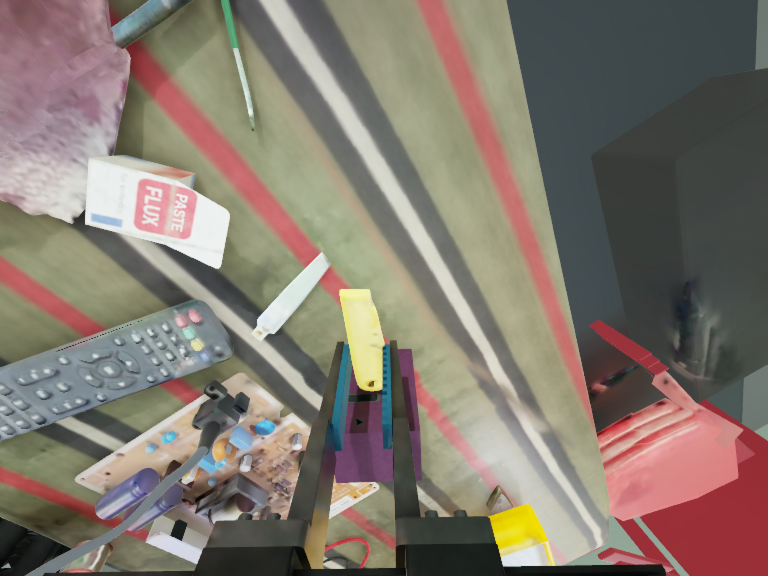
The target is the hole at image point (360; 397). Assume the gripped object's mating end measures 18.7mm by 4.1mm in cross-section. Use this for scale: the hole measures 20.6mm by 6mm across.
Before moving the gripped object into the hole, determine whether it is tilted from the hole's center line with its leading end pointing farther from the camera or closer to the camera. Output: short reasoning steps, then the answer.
If it were straight, the gripped object would be seen about 46° from end-on
It's seen about 27° from end-on
Its rear end leans 46 - 27 = 19° closer to the camera, so its leading end points farther from the camera
Answer: Farther
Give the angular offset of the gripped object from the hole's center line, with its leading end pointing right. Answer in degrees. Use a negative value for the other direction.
2
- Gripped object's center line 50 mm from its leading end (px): (365, 343)
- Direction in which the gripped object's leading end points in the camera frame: [0.06, 0.69, 0.72]
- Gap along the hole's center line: 6.5 mm
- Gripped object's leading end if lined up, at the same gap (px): (359, 390)
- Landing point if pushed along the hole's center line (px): (374, 396)
